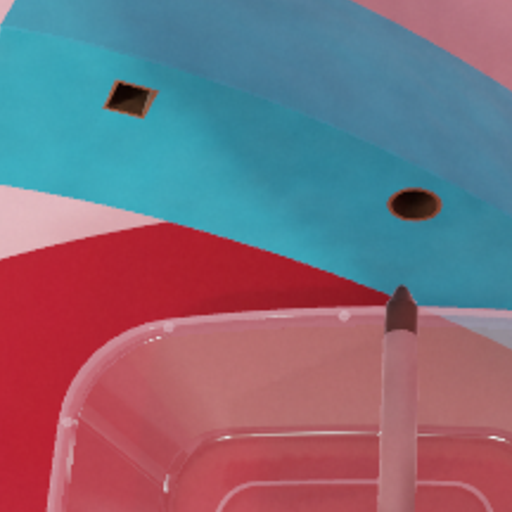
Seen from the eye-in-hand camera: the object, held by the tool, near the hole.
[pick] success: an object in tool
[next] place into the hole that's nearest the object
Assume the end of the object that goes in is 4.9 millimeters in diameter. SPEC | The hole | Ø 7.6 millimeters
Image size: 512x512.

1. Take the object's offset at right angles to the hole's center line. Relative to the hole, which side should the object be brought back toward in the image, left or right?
Right
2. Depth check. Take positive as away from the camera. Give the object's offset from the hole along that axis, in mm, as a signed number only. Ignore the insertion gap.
-6.7
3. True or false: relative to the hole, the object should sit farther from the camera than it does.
True
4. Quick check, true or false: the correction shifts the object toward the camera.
False
